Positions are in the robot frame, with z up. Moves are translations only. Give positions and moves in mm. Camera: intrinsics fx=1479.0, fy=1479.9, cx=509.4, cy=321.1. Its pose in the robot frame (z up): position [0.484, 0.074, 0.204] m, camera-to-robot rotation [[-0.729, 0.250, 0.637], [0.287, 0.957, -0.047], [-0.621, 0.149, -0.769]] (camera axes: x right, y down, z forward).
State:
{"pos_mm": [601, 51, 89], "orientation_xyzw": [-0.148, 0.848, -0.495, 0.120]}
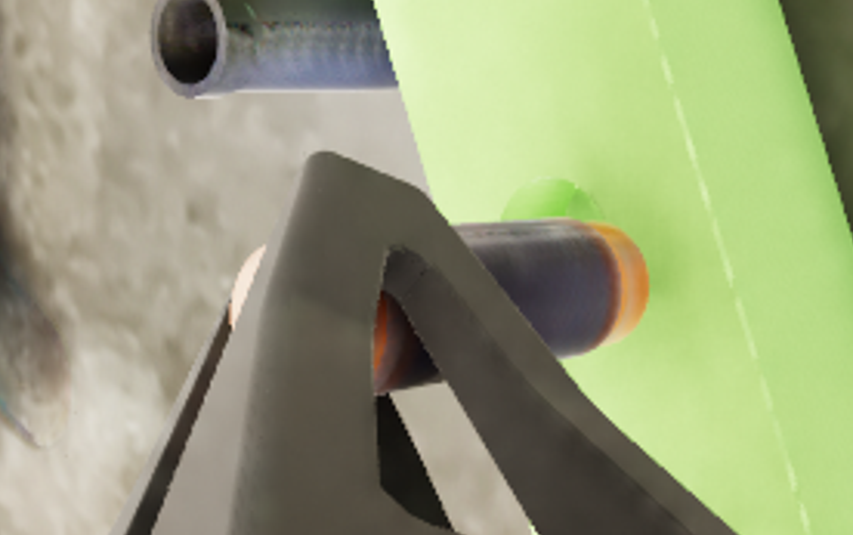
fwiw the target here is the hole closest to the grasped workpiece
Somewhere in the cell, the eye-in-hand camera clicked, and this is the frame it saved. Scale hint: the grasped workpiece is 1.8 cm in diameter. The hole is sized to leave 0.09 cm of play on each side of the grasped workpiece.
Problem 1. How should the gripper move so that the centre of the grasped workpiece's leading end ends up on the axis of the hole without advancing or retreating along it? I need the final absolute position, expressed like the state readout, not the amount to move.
[613, 43, 89]
